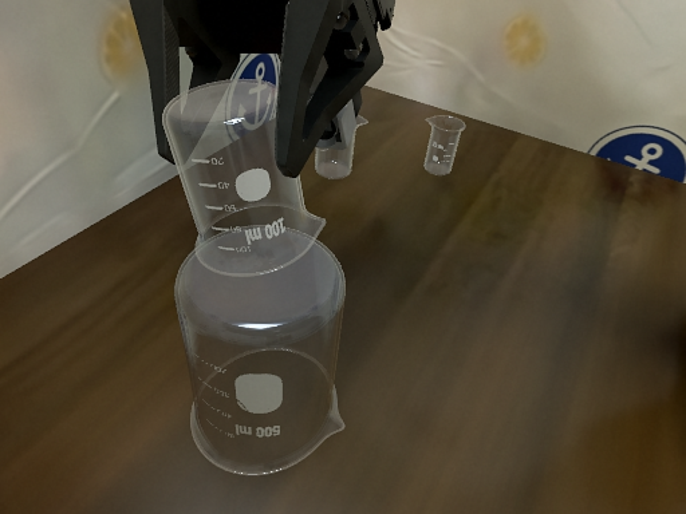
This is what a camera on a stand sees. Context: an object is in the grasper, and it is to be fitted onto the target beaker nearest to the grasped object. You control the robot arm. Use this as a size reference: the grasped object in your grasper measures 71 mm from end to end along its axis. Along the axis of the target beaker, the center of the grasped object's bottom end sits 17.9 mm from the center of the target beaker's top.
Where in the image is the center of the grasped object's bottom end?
(261, 236)
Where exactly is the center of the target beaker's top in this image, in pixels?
(261, 269)
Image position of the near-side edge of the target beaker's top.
(263, 327)
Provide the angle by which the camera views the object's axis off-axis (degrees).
55°
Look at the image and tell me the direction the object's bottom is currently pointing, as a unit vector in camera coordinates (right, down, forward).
[0.09, 0.78, 0.62]
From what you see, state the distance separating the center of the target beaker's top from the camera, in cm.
25.9 cm
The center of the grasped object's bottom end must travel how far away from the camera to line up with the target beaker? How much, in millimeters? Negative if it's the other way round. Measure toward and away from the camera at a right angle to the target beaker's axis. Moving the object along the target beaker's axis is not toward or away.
-4.5
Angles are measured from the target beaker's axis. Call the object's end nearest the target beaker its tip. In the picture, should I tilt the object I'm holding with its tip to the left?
Yes
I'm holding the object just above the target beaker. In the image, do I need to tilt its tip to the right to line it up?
No
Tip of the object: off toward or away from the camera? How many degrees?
Toward, 4°
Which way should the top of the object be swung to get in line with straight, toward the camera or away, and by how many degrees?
Toward the camera, 4°
